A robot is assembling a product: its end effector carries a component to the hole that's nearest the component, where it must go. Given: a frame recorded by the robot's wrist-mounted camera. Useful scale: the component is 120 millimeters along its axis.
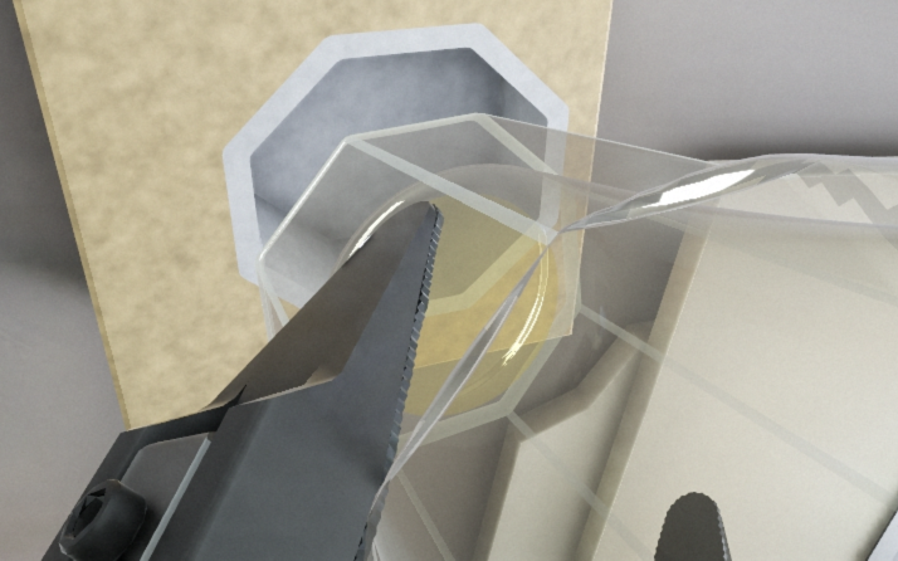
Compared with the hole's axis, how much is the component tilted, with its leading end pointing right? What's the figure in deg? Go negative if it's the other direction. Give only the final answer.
-12
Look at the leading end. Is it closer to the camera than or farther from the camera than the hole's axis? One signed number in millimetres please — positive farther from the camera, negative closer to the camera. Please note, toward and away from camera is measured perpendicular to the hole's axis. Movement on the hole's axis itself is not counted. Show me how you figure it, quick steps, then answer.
Leading end at (429, 282), hole at (407, 190)
Gap along the axis ≈ 31.5 mm
Pushed straight in, it lands at (389, 192)
Its miss has a component of 5.9 px closer to the camera
Scale that way ≈ 3.85 px/mm
Offset = 5.9 / 3.85 = 1.5 mm
Answer: -1.5
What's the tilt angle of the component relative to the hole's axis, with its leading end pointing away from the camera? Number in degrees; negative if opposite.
14
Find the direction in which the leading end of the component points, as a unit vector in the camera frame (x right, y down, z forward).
[-0.43, -0.19, 0.88]
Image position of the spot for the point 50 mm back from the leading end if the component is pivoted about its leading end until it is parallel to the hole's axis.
(534, 516)
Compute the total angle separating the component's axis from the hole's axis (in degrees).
18°
